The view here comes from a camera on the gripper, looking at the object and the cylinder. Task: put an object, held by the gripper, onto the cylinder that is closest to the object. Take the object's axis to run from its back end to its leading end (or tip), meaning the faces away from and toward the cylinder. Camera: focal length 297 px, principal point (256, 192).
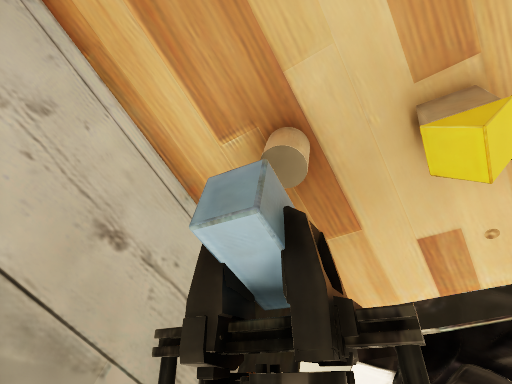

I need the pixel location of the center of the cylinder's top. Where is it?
(282, 168)

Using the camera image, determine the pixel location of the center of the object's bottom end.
(268, 216)

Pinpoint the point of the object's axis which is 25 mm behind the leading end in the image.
(261, 262)

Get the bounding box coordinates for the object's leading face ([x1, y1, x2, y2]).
[207, 155, 321, 260]

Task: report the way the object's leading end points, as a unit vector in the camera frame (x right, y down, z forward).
[0.14, -0.66, 0.74]

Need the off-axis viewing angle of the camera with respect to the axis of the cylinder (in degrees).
28°

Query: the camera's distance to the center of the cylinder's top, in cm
17.2 cm

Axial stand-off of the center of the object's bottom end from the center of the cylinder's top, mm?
44.9 mm

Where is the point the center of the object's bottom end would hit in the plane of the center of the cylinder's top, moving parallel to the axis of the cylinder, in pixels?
(280, 170)

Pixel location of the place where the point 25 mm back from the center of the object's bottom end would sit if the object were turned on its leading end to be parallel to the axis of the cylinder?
(258, 255)

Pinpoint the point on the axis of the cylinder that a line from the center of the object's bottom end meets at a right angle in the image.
(271, 214)

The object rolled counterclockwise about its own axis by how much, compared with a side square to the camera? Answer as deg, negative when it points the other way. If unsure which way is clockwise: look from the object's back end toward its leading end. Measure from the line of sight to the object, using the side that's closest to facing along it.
32

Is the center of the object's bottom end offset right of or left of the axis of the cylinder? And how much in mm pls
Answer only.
left, 0.9 mm

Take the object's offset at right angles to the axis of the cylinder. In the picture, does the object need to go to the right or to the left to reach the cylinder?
It needs to go to the right.

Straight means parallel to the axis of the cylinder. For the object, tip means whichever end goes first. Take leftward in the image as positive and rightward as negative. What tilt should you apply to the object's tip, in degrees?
-4°

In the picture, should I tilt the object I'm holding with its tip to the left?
No

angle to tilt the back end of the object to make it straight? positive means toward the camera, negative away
+8°

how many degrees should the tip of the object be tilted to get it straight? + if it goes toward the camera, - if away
-8°

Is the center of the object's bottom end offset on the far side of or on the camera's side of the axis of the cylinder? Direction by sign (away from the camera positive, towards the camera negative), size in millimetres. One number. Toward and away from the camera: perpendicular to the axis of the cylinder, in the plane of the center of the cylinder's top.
1.7

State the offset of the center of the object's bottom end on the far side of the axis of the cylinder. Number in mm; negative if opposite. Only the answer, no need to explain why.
1.7

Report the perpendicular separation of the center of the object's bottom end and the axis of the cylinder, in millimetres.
1.9 mm
